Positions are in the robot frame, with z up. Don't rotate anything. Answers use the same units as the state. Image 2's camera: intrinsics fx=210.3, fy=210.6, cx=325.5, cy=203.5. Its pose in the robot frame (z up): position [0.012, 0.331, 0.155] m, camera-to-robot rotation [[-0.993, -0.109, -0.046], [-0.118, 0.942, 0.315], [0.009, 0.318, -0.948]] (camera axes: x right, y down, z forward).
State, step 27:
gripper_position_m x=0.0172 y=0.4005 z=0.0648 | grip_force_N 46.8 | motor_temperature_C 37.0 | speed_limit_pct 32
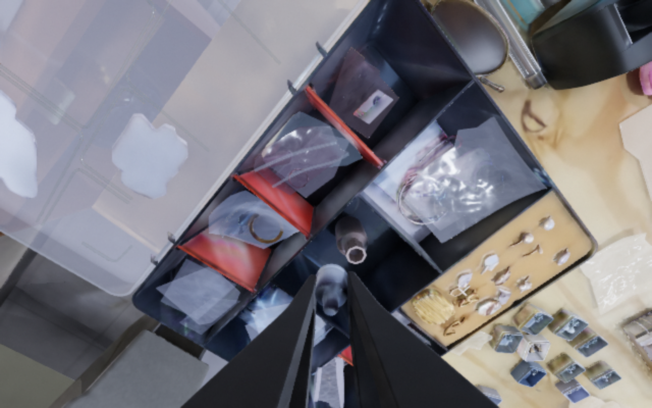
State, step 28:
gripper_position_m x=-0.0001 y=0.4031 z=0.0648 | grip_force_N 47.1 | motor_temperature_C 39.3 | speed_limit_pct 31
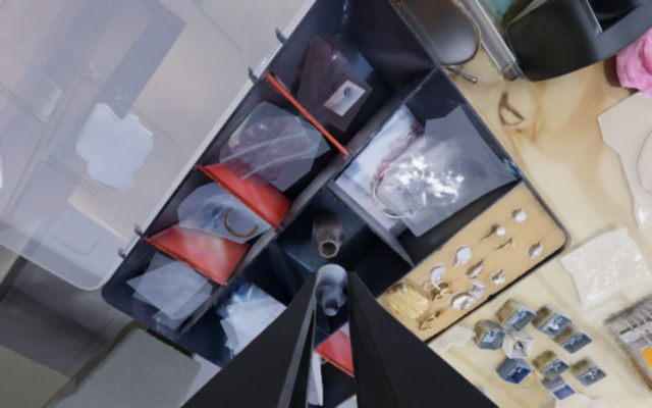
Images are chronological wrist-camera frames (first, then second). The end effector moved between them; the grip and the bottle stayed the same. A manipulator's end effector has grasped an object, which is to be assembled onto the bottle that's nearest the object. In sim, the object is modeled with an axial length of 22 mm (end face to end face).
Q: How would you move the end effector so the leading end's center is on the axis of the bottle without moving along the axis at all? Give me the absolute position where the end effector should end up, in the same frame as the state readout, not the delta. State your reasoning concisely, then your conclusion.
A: Now at x=-0.0001 y=0.4031 z=0.0648
Move by x=0.0019 y=-0.0037 z=0.0000
x: -0.0001 + 0.0019 = 0.0018
y: 0.4031 - 0.0037 = 0.3994
z: 0.0648 + 0.0000 = 0.0648
Final answer: x=0.0018 y=0.3994 z=0.0648
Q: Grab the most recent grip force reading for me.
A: 47.1 N
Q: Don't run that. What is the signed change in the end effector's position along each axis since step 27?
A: x=-0.0173 y=0.0026 z=0.0000
